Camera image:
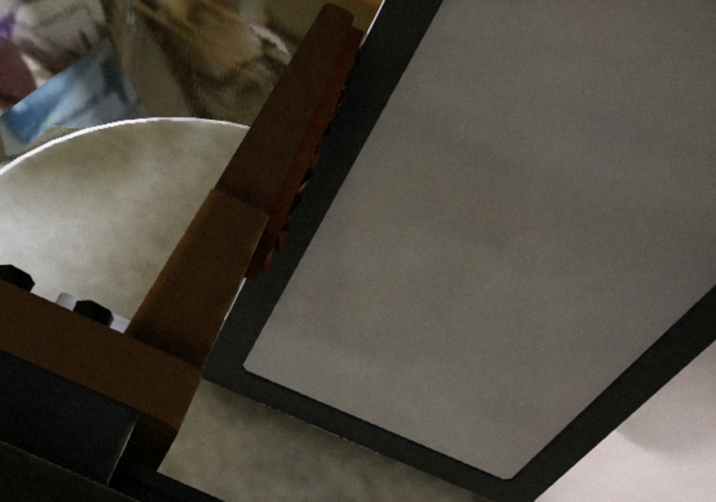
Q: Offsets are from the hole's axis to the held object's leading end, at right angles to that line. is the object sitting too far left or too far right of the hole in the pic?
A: too far right

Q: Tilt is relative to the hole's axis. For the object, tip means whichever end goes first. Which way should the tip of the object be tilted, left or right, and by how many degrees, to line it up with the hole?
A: Right, 2 degrees

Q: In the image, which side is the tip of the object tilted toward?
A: Left

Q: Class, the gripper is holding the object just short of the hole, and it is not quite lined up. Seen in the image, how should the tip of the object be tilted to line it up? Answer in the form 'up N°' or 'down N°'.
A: up 9°

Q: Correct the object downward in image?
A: No

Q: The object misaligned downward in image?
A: Yes
